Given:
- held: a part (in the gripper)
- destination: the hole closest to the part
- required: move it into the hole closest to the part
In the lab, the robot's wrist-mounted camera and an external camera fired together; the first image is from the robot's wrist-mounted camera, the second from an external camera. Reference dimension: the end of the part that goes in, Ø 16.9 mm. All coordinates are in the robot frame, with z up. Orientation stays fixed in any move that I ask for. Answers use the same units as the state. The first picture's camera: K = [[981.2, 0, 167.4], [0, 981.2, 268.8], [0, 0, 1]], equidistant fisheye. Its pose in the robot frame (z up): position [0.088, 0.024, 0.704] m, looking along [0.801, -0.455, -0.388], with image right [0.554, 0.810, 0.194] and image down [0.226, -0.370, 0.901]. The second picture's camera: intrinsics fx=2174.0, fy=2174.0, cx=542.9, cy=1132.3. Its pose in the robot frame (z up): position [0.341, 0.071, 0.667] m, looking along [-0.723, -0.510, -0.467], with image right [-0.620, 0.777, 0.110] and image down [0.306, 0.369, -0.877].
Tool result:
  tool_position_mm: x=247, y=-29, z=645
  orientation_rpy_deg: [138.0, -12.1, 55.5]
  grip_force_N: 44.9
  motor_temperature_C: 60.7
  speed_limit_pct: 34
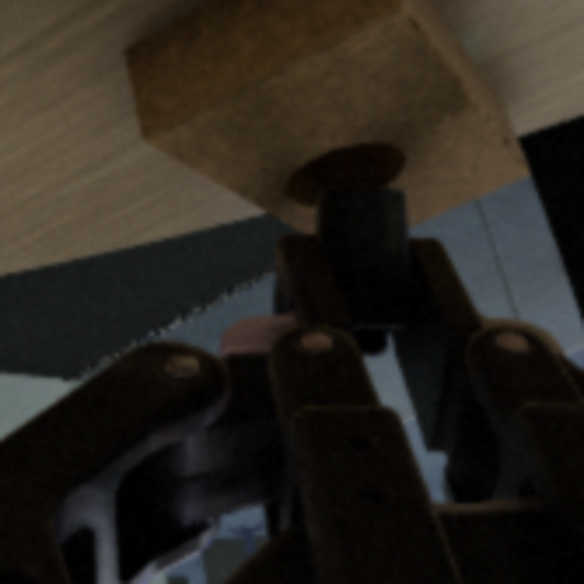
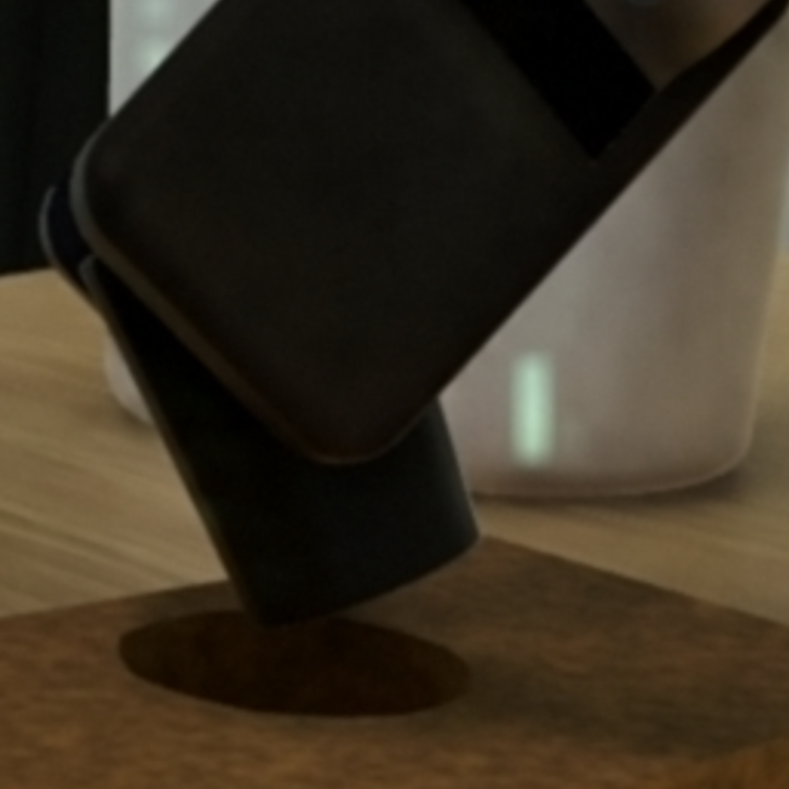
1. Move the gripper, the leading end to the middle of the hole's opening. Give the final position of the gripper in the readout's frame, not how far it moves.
x=250, y=-32, z=640

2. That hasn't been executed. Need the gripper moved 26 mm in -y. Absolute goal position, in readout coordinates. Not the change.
x=247, y=-55, z=645

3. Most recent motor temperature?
60.7 C
